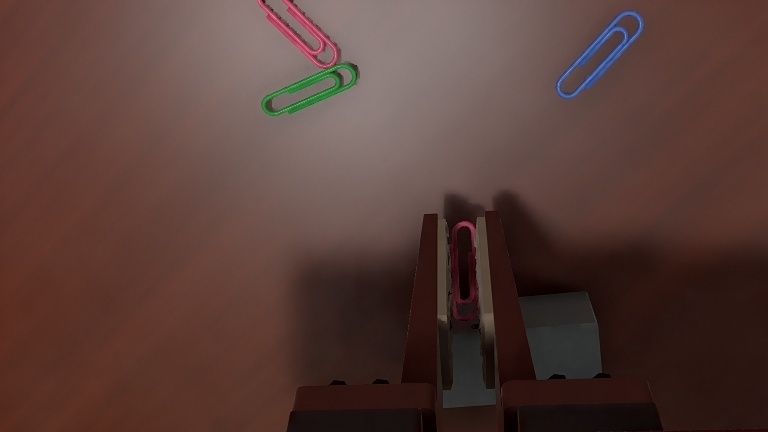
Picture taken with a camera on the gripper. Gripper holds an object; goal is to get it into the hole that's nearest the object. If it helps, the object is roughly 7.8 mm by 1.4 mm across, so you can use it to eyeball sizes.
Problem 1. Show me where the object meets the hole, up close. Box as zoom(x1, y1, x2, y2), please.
zoom(360, 180, 520, 340)
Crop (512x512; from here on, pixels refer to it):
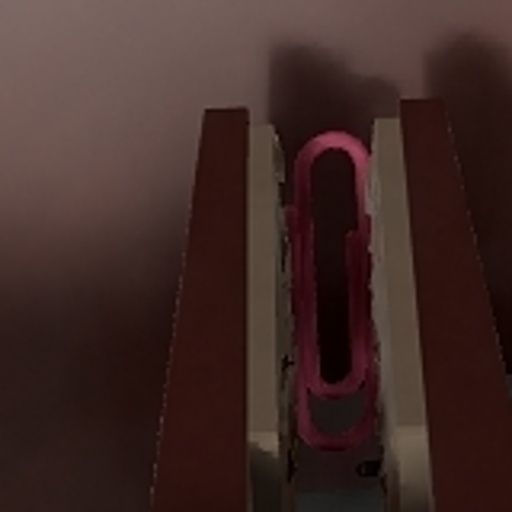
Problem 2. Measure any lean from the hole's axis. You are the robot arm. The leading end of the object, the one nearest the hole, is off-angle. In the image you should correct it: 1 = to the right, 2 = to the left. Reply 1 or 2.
1
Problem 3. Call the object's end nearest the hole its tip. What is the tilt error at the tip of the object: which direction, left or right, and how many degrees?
Left, 4.2°
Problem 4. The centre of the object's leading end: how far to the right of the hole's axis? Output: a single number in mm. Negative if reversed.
-6.3
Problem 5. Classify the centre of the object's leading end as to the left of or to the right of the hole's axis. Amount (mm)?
6.3 mm left
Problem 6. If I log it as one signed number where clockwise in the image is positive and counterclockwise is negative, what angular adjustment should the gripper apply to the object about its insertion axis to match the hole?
19.4°
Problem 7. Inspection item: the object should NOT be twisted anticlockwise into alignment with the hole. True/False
True
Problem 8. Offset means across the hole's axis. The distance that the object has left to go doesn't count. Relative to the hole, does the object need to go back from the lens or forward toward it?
Forward toward the lens, 2.0 mm.
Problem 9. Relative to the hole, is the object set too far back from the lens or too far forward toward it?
Too far back from the lens, 2.0 mm.
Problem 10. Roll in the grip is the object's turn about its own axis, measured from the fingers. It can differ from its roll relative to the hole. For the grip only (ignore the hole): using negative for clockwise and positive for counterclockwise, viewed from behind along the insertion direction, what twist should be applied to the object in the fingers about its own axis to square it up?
-17.3°
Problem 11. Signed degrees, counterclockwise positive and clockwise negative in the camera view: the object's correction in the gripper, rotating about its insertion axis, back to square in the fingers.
-17.3°
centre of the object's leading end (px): [339, 451]
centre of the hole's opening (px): [417, 464]
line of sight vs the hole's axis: 66.7°
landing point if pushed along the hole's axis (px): [340, 463]
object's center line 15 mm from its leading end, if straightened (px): [317, 284]
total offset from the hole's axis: 6.7 mm
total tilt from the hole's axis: 4.5°
